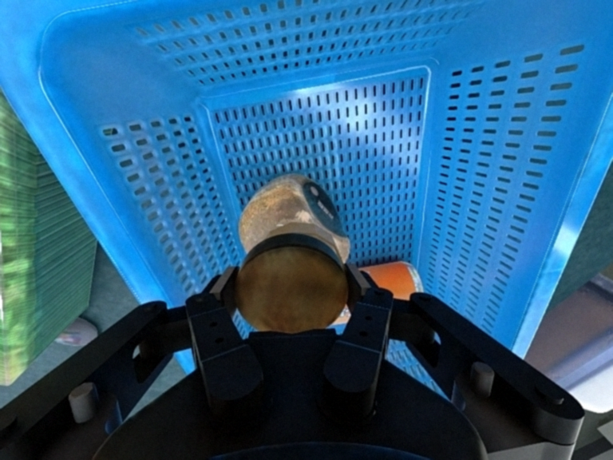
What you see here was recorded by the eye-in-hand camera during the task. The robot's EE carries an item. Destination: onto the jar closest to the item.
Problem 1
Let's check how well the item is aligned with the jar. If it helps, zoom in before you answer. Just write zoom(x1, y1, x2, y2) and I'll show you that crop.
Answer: zoom(200, 180, 390, 370)
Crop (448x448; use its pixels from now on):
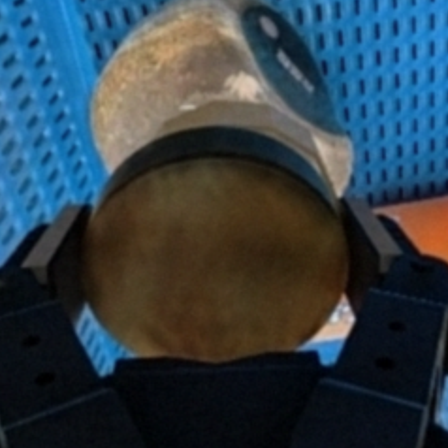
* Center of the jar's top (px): [233, 214]
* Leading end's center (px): [216, 235]
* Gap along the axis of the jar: 7.6 mm
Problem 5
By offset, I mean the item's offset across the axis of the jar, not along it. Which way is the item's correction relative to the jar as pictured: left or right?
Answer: Right
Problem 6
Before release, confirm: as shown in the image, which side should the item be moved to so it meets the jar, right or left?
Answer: Right
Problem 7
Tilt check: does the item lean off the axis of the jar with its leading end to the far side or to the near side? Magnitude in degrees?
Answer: 4.8° to the far side
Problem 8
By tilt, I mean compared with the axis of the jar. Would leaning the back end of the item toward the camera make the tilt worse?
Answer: Yes
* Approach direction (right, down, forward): [-0.07, -0.46, 0.88]
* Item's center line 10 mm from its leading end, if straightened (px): [216, 260]
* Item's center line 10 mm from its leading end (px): [216, 257]
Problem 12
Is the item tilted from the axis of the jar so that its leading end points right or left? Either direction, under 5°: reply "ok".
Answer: ok
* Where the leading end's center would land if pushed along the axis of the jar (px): [215, 217]
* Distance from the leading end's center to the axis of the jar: 5.2 mm
